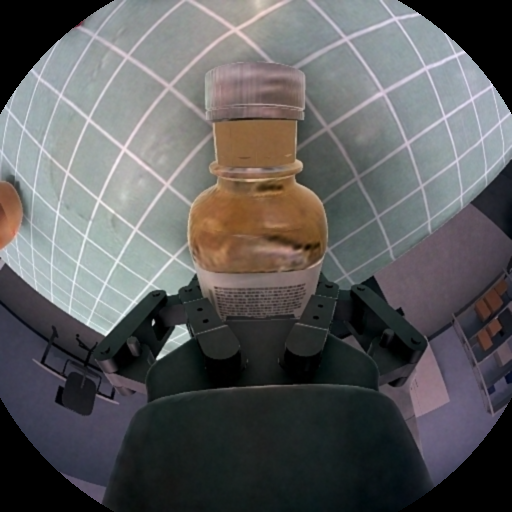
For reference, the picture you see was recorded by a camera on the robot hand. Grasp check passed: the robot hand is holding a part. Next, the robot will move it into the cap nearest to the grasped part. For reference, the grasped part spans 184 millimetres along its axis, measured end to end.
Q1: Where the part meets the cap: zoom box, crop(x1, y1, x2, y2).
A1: crop(120, 70, 390, 340)
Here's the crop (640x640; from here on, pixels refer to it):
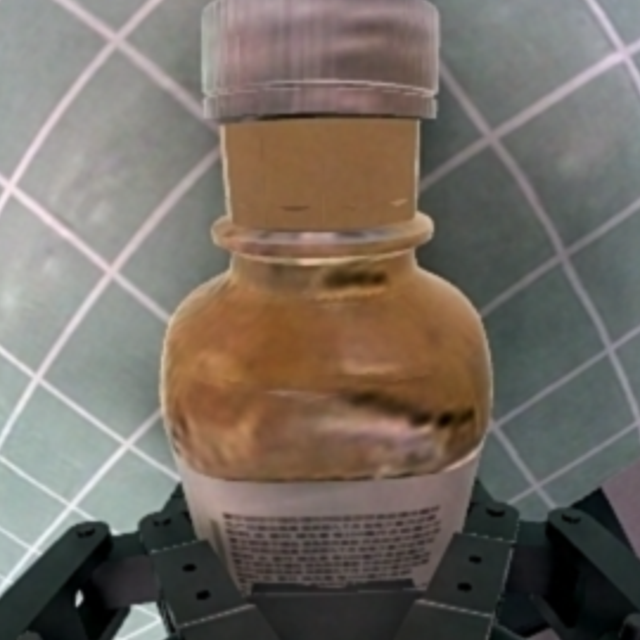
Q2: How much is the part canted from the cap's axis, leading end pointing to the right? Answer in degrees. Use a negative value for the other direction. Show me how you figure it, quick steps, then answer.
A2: Leading end at (319,117)
50 mm back along its center line: (324,357)
If it were straight, that would be at (319,357)
The difference has a component of 5.4 px to the right
At about 4.62 px/mm, that's 5.4 / 4.62 = 1.2 mm
Its back end leans asin(1.2 / 50) = 1° that way, so its leading end points to the left
Answer: -1
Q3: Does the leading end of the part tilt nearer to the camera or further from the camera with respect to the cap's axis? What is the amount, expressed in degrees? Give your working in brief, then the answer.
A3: Leading end at (319,117)
50 mm back along its center line: (324,357)
If it were straight, that would be at (319,357)
The difference has a component of 0.8 px nearer to the camera
At about 2.24 px/mm, that's 0.8 / 2.24 = 0.4 mm
Its back end leans asin(0.4 / 50) = 0° that way
Answer: 0°
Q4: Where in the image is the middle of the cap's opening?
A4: (320,112)
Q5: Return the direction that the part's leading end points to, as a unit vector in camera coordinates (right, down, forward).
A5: [-0.02, -0.78, -0.62]
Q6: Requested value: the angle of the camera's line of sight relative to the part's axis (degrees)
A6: 90
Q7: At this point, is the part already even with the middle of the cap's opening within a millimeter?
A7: Yes
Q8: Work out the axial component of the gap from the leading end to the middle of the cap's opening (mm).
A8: 0.9
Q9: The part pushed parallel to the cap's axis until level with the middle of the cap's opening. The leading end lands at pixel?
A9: (319,112)
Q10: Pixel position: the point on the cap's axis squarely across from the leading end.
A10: (320,117)
